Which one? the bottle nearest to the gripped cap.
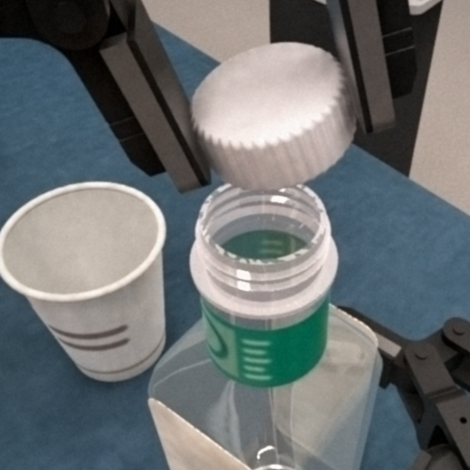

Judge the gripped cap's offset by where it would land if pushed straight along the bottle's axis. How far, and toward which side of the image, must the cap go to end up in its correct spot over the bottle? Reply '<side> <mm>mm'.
left 5mm
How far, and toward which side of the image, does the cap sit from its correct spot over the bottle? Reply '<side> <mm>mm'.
right 5mm
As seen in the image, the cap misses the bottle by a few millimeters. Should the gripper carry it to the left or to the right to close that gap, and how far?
To the left, 5 mm
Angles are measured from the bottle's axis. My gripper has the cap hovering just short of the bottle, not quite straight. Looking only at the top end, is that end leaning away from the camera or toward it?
Toward the camera.
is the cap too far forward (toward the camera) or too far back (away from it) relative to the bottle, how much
too far back, 14 mm
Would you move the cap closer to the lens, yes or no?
Yes
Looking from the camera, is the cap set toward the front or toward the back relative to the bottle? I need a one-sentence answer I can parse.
It is set toward the back.
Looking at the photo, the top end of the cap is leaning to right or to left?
left
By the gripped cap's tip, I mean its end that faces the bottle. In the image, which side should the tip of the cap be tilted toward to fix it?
Left
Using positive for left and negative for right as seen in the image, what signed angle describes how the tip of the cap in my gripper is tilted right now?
-14.9°
